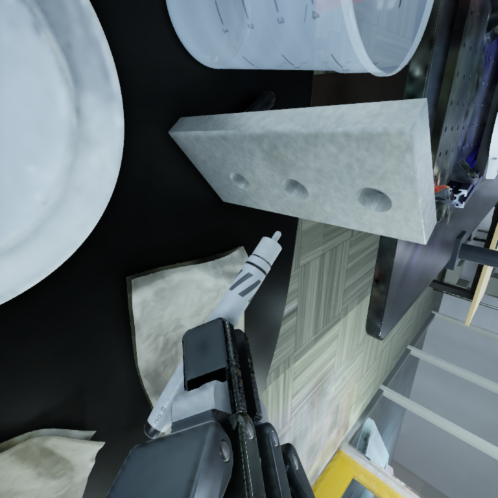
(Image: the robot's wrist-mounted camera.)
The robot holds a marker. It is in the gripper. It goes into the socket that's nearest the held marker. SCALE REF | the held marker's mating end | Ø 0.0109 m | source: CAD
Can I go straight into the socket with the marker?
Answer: Not yet. Shift the marker 5.2 mm to the left and 2.5 mm away from the viewer. Then guide it straight in.

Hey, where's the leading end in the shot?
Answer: (279, 231)

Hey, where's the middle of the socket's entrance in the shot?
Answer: (295, 189)

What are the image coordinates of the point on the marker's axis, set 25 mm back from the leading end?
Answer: (253, 273)

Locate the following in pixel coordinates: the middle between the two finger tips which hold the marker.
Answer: (215, 333)

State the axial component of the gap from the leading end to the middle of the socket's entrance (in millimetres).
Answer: 26.0

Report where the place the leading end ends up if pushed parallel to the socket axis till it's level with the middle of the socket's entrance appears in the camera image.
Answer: (304, 192)
